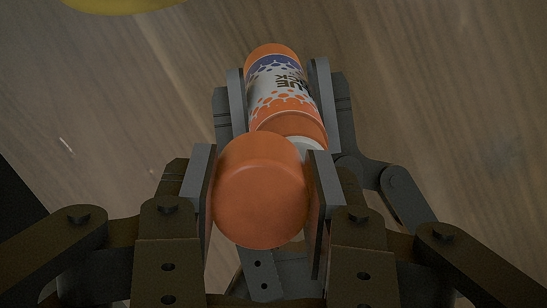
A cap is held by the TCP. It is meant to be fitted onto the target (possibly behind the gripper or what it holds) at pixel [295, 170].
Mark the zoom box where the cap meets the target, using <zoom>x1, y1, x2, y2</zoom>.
<zoom>150, 68, 390, 308</zoom>
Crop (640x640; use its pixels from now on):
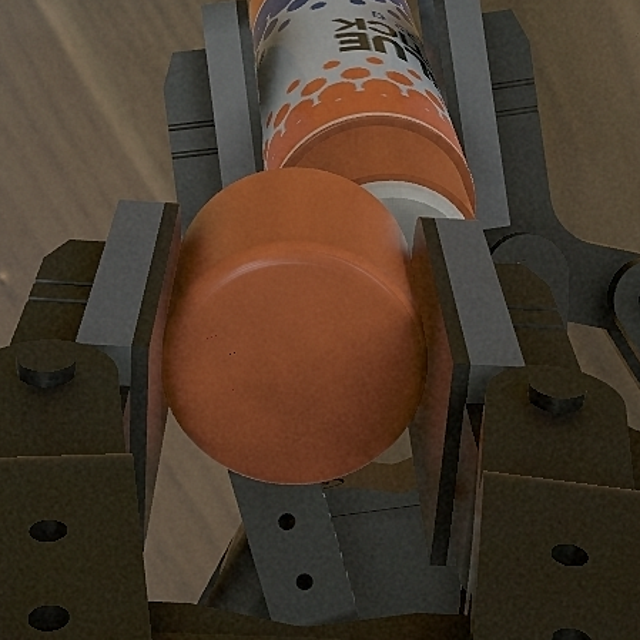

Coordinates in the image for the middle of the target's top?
[388, 273]

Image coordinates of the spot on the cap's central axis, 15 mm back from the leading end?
[294, 332]

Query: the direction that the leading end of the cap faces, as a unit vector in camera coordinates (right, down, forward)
[-0.02, -0.35, 0.94]

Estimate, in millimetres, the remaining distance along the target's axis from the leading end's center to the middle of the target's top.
8.6 mm

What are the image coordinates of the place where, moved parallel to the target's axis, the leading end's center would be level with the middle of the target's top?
[289, 243]

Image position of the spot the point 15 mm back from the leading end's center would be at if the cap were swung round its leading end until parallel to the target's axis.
[304, 349]

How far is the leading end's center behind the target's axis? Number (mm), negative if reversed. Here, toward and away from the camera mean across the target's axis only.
-6.8

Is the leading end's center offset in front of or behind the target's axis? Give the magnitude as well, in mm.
6.8 mm in front

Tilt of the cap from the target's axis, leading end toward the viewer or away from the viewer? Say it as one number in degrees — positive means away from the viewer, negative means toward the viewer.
8
